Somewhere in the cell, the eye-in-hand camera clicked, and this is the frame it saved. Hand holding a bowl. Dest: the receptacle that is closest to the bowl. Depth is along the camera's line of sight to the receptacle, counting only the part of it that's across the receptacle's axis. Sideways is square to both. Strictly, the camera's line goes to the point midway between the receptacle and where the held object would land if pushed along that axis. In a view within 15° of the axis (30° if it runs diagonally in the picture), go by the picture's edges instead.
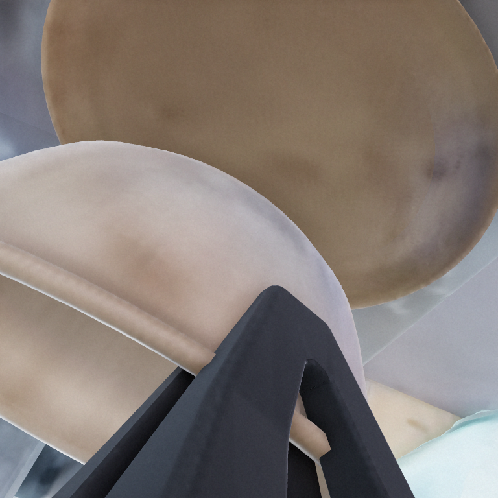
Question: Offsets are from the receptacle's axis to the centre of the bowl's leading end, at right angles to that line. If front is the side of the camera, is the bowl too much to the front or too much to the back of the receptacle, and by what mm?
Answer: Too much to the back, 34.5 mm.
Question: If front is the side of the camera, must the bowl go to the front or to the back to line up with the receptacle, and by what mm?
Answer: To the front, 34.5 mm.
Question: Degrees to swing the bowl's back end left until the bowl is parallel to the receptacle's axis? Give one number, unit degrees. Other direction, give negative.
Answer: -3
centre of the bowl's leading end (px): (191, 271)
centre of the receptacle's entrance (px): (250, 173)
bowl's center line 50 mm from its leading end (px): (108, 409)
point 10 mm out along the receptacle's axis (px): (239, 194)
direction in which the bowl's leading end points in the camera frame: [0.37, -0.71, 0.61]
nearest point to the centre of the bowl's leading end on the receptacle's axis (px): (228, 216)
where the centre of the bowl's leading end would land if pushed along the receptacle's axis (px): (212, 232)
